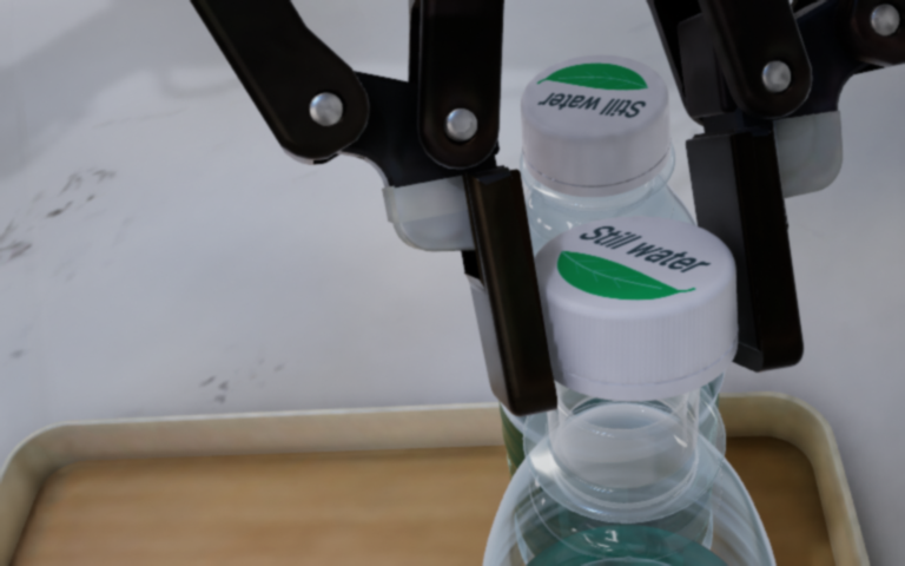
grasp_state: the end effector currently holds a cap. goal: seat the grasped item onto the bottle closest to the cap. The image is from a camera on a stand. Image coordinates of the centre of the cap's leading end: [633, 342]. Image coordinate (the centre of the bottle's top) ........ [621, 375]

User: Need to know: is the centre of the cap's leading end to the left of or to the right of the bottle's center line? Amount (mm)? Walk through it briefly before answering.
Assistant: Lower end at [633, 342], bottle at [621, 375]
Gap along the axis ≈ 4.5 mm
Pushed straight on, it lands at [634, 360]
Its miss has a component of 13.2 px to the right
Scale that way ≈ 6.14 px/mm
Offset = 13.2 / 6.14 = 2.1 mm
So: Right, 2.1 mm

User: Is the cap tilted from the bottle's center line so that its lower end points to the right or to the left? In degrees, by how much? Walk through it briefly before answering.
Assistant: Lower end at [633, 342]
10 mm back along its center line: [631, 289]
If it were straight, that would be at [633, 299]
The difference has a component of 0.9 px to the left
At about 6.43 px/mm, that's 0.9 / 6.43 = 0.1 mm
Its tail end leans asin(0.1 / 10) = 1° that way, so its lower end points to the right
So: Right, 1°

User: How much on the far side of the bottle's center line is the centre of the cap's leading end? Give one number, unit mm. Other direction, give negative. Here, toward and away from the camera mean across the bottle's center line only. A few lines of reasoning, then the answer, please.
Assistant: Lower end at [633, 342], bottle at [621, 375]
Gap along the axis ≈ 4.5 mm
Pushed straight on, it lands at [634, 360]
Its miss has a component of 14.8 px further from the camera
Scale that way ≈ 4.6 px/mm
Offset = 14.8 / 4.6 = 3.2 mm
So: 3.2

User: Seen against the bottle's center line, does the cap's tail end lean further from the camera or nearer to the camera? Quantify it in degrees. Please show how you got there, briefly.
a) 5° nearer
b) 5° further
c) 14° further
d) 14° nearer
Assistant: Lower end at [633, 342]
10 mm back along its center line: [631, 289]
If it were straight, that would be at [633, 299]
The difference has a component of 11.0 px further from the camera
At about 4.52 px/mm, that's 11.0 / 4.52 = 2.4 mm
Its tail end leans asin(2.4 / 10) = 14° that way, so its lower end points nearer to the camera
So: c
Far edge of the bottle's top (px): [620, 318]
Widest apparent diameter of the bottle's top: 158 px
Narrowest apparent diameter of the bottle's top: 119 px
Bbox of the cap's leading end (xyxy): [533, 290, 737, 402]
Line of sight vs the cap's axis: 56°
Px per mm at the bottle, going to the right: 6.2
